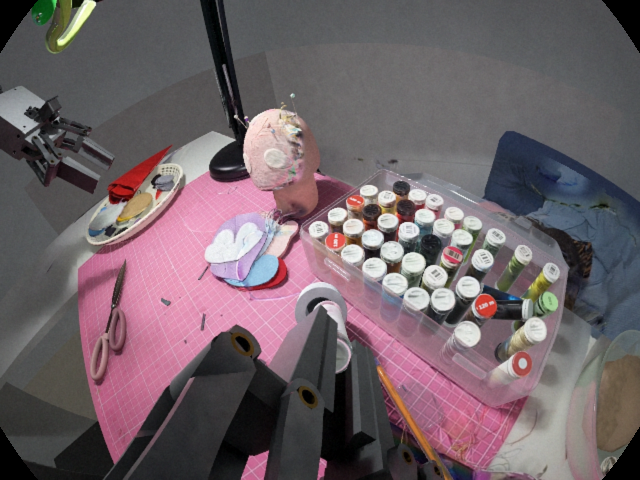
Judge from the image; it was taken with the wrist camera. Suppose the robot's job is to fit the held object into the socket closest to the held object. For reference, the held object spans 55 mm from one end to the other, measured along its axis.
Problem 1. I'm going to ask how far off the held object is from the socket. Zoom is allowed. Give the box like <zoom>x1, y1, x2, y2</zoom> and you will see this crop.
<zoom>280, 260, 380, 360</zoom>
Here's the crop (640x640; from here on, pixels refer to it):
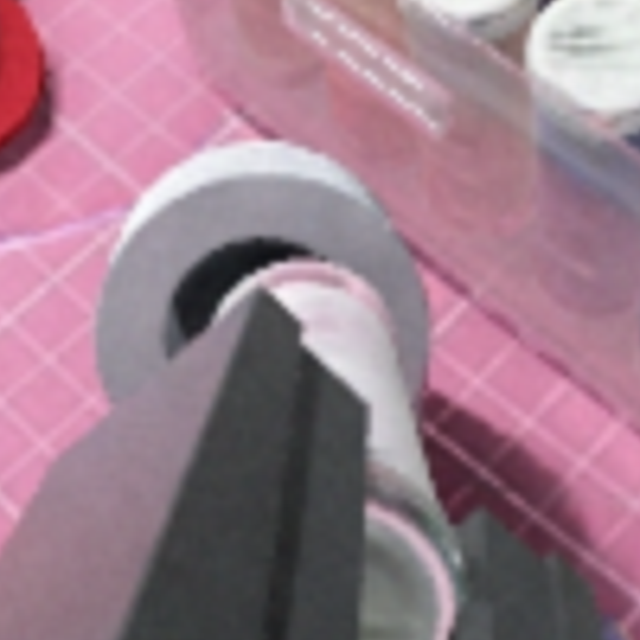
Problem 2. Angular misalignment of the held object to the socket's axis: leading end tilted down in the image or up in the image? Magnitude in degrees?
Can't tell exactly from this view: probably between 26.0 degrees up and 9.0 degrees down. A closer look or another angle would help.
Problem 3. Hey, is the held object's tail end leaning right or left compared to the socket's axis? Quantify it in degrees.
Unclear from this view: probably between 10.0 degrees left and 24.0 degrees right. A closer look or another angle would help.
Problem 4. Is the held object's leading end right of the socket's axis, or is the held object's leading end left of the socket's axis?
right
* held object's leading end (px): (302, 352)
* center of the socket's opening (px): (262, 338)
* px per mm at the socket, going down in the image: 9.1
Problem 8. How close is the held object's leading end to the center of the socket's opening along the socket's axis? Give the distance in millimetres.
Unclear from nearly end-on: roughly 0 to 16 mm. A side view would help.
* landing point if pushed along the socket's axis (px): (299, 333)
